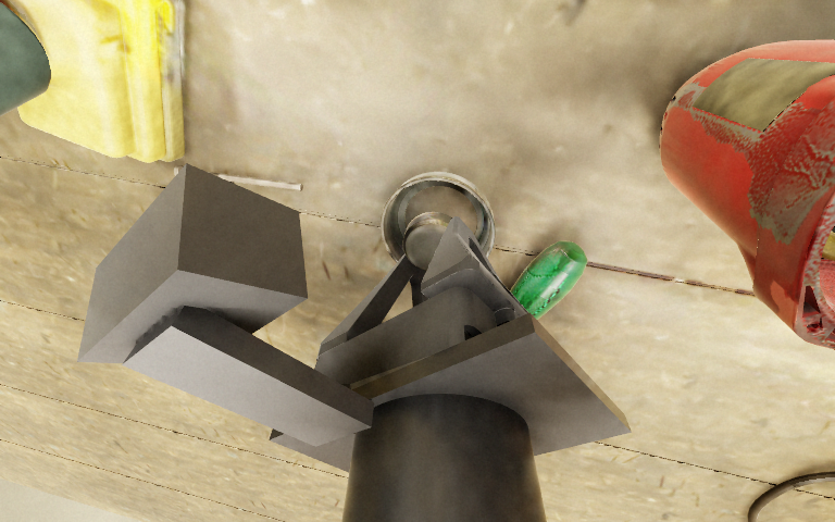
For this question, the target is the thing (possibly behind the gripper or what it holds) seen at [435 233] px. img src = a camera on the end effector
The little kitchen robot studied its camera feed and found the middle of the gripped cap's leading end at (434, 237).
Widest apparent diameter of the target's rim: 109 px
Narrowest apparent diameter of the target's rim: 97 px
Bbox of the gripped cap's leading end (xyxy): [405, 211, 464, 261]
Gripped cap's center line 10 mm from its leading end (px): (432, 247)
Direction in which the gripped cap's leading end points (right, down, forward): [0.13, -0.57, 0.81]
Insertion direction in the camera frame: [0.20, -0.51, 0.84]
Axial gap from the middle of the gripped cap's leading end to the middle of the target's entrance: 2.6 mm
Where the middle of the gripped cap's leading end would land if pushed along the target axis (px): (435, 235)
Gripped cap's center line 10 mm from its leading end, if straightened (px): (431, 246)
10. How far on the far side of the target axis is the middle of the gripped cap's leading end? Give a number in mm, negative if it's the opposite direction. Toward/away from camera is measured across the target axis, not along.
1.2
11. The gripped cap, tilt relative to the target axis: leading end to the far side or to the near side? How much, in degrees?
Near side, 3°
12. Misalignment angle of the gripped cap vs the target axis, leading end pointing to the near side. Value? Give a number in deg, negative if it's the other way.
3
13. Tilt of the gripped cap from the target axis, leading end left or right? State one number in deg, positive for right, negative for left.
-5
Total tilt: 5°
